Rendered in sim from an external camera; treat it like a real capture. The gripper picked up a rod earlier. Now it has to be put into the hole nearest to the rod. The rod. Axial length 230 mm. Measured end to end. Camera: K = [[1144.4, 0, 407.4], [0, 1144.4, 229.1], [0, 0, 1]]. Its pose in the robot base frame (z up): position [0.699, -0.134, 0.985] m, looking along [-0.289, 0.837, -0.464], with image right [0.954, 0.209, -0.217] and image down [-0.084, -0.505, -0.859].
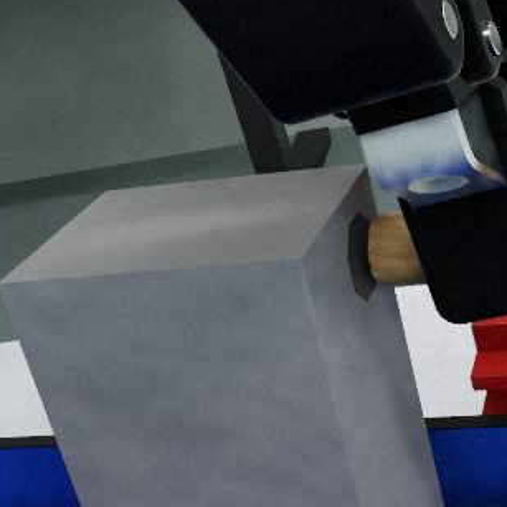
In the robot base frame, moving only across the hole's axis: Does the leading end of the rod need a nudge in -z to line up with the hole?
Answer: No
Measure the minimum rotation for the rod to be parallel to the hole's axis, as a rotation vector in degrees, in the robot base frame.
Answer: [0, 0, 3]
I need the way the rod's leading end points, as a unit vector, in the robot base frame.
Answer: [-1.00, 0.06, 0.01]
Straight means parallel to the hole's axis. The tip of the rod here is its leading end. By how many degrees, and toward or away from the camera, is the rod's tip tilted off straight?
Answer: 3 degrees, away from the camera.
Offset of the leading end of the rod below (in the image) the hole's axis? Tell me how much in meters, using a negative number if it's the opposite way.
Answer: -0.0010
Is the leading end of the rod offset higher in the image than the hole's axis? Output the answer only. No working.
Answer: Yes
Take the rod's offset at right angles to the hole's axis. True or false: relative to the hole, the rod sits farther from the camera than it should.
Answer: True
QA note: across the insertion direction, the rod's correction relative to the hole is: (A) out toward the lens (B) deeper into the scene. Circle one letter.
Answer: A
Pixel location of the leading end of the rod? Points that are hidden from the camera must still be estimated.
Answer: (378, 249)
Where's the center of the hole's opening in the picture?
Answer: (362, 256)
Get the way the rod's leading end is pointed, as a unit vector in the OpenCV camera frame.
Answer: [-0.94, 0.05, 0.33]
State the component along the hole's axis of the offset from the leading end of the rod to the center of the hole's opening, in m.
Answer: 0.0012 m
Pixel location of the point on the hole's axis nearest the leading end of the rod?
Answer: (369, 256)
